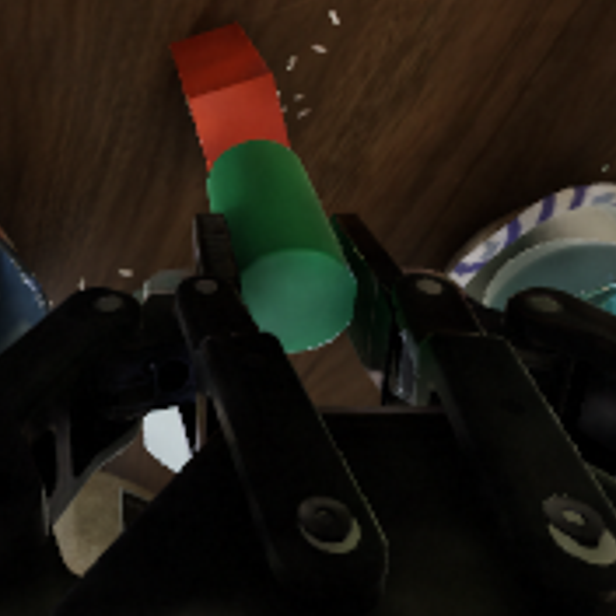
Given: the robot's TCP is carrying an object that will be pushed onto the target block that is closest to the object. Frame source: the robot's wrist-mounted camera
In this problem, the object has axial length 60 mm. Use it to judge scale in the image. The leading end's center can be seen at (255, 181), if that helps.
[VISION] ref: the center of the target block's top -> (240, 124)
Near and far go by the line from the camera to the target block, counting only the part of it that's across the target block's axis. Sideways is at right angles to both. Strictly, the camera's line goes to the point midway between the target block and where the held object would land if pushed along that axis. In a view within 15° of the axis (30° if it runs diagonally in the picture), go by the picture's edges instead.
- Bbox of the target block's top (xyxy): [187, 72, 291, 173]
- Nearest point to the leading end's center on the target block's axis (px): (259, 164)
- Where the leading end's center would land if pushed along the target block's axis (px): (237, 140)
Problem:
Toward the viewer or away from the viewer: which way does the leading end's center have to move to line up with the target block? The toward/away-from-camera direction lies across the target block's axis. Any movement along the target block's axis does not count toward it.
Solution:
Toward
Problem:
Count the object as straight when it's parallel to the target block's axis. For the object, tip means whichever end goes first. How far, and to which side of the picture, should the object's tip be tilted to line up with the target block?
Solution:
3° to the left
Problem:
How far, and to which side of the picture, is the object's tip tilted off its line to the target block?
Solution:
3° to the right
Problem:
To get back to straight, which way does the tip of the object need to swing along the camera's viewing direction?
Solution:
Toward the camera
